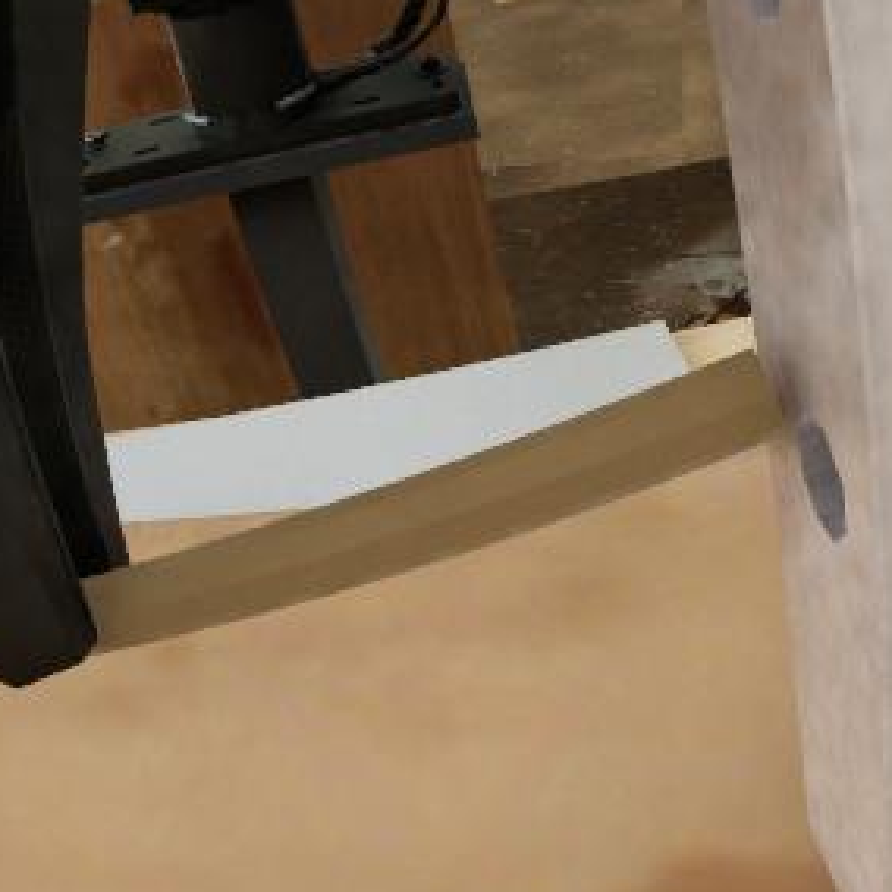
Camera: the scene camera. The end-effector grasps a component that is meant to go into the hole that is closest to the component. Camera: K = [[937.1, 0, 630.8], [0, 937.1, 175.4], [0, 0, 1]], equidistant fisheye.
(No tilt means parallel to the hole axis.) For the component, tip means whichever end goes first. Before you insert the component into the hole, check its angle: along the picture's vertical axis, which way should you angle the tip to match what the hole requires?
Down
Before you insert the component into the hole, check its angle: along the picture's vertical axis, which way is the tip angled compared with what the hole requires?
Up
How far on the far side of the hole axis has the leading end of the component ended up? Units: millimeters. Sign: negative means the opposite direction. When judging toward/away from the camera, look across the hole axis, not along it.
+3
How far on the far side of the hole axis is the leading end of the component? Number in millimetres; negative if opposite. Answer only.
+3
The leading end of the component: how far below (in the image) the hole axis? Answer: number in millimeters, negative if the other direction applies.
-9
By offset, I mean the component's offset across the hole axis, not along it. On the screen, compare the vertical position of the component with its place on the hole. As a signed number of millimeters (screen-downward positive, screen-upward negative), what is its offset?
-9 mm
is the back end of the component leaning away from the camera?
yes
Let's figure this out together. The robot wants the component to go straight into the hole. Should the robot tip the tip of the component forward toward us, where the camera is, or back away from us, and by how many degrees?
Back away from us, 10.1 degrees.
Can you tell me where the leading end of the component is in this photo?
(769, 390)
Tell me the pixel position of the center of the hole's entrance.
(821, 477)
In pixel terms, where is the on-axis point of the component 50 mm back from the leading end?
(312, 555)
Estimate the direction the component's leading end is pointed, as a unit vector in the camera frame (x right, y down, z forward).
[0.93, -0.37, 0.01]
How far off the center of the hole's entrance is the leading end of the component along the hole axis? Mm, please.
2 mm
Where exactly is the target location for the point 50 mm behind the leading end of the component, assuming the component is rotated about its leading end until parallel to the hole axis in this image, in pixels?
(263, 494)
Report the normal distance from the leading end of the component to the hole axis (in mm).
10 mm
